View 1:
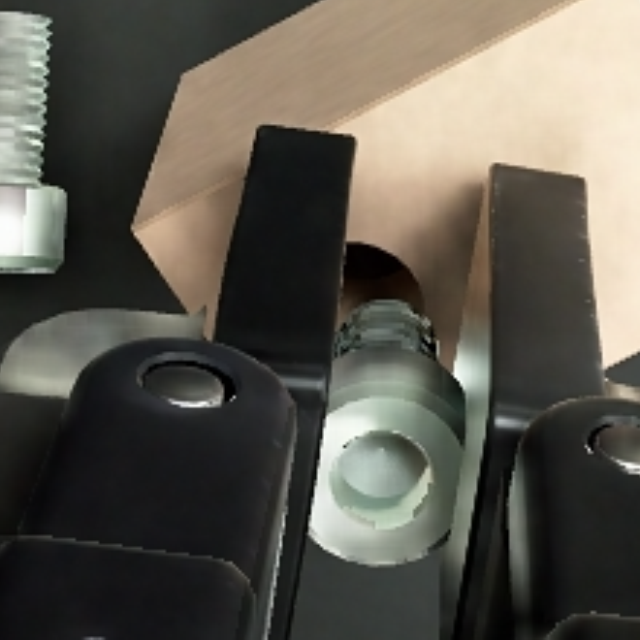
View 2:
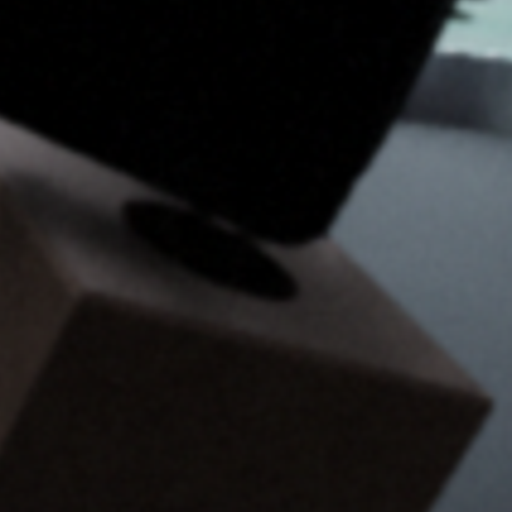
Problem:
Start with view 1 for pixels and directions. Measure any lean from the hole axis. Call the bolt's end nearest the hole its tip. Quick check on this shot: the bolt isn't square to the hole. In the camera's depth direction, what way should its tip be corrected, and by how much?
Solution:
Toward the camera, 11°
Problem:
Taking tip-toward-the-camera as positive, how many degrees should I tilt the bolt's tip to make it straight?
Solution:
11 degrees
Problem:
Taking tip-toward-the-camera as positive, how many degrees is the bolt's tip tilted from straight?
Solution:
-11 degrees
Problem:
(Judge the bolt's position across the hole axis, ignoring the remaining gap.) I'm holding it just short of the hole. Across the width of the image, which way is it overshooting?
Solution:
To the right.
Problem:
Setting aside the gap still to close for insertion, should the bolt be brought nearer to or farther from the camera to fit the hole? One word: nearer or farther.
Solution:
nearer
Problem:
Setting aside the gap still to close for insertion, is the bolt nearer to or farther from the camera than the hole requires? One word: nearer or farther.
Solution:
farther
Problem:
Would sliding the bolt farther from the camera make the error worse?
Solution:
Yes
